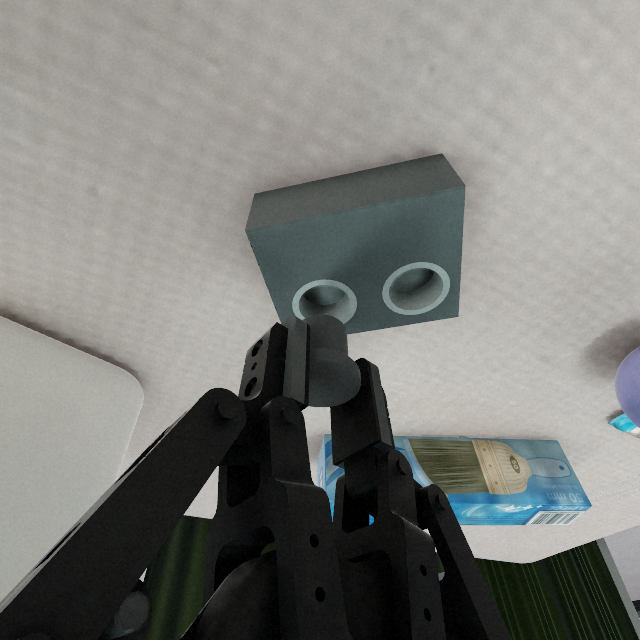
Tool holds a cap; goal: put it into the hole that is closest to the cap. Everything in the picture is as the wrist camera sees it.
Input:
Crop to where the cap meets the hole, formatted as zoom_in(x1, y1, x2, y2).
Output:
zoom_in(250, 260, 400, 410)
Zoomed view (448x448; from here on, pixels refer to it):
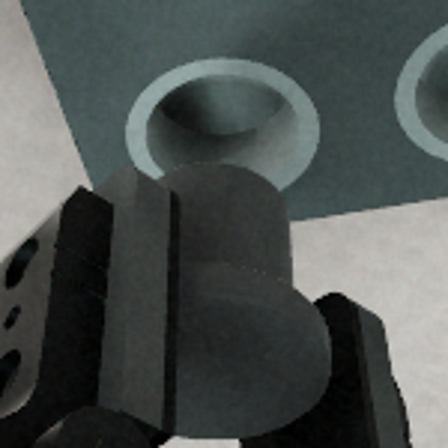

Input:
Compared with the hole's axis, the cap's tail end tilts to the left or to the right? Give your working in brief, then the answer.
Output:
Leading end at (213, 211)
20 mm back along its center line: (208, 326)
If it were straight, that would be at (216, 322)
The difference has a component of 8.0 px to the left
At about 7.91 px/mm, that's 8.0 / 7.91 = 1.0 mm
Its tail end leans asin(1.0 / 20) = 3° that way, so its leading end points to the right
Answer: left

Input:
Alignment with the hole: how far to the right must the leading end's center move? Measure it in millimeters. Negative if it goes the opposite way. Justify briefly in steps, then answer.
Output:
Leading end at (213, 211), hole at (222, 136)
Gap along the axis ≈ 18.0 mm
Pushed straight in, it lands at (211, 128)
Its miss has a component of 11.4 px to the left
Scale that way ≈ 6.59 px/mm
Offset = 11.4 / 6.59 = 1.7 mm
Answer: 1.7

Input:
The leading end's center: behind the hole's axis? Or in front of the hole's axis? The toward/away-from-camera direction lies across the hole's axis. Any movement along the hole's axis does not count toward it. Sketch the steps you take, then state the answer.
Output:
Leading end at (213, 211), hole at (222, 136)
Gap along the axis ≈ 18.0 mm
Pushed straight in, it lands at (211, 128)
Its miss has a component of 8.4 px toward the viewer
Scale that way ≈ 5.03 px/mm
Offset = 8.4 / 5.03 = 1.7 mm
Answer: in front

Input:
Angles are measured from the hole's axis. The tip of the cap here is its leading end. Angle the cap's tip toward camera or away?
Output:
away

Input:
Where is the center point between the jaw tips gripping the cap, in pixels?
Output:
(211, 315)

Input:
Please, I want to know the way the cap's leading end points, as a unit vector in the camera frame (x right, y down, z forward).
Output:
[0.03, -0.71, 0.70]
